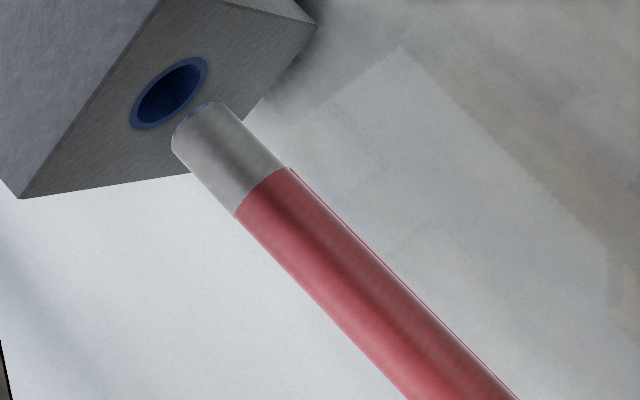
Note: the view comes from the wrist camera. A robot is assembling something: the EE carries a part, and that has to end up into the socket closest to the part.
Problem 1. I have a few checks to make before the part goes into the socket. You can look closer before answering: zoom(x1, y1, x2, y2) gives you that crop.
zoom(30, 0, 380, 350)
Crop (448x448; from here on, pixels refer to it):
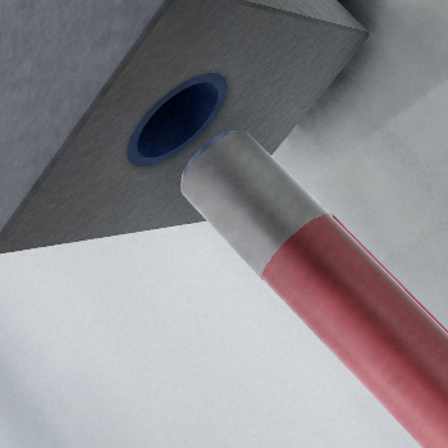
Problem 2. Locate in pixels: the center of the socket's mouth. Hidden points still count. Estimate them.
[178, 120]
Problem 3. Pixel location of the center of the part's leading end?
[210, 158]
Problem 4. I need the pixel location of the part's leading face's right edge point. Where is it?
[242, 127]
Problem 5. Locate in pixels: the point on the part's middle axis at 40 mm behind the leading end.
[434, 389]
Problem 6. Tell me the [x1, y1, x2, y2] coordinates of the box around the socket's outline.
[137, 82, 218, 157]
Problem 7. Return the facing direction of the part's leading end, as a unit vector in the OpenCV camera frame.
[-0.69, -0.70, 0.18]
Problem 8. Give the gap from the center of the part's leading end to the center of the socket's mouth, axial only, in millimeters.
5 mm
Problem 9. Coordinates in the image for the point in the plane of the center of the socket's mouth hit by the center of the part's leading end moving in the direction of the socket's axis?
[183, 129]
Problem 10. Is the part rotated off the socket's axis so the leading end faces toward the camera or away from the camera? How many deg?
0°
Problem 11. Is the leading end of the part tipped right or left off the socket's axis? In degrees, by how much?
Left, 1°
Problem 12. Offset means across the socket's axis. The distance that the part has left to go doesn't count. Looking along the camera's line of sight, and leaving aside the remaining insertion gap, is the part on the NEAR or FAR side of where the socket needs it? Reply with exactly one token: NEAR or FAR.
FAR
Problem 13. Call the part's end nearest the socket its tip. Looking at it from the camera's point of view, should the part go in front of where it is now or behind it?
front
